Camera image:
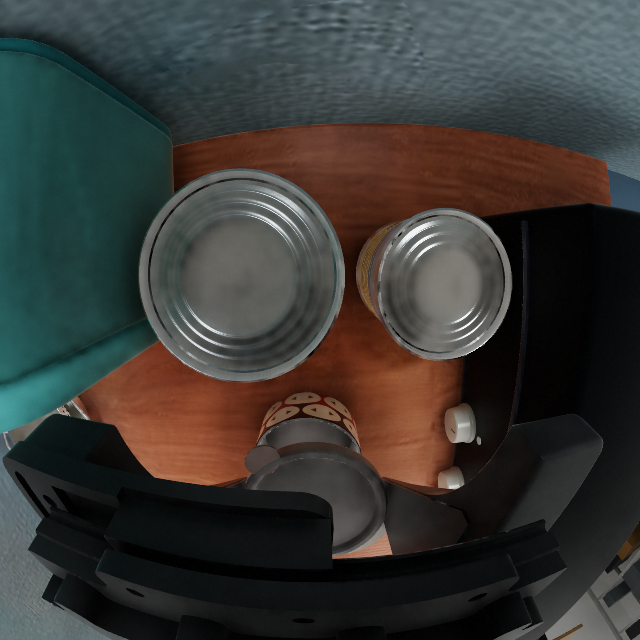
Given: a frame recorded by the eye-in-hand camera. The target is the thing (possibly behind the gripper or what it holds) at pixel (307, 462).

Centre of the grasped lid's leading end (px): (314, 500)
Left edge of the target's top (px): (253, 459)
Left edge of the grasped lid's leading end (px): (245, 496)
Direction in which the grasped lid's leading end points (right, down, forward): [0.00, -0.06, 1.00]
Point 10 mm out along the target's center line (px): (307, 473)
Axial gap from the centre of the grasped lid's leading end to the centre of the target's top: 36.5 mm
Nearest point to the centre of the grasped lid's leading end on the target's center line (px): (305, 507)
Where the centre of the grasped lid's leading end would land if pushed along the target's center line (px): (315, 456)
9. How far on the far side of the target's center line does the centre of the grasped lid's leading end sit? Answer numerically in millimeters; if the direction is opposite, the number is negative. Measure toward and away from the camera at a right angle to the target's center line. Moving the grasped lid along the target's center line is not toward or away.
-5.0
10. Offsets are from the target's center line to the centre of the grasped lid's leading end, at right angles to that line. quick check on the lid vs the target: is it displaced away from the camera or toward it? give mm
toward the camera, 5.0 mm
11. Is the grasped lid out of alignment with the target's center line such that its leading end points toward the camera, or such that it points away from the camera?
Away
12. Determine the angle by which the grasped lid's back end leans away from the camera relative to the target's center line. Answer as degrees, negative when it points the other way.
-9.3
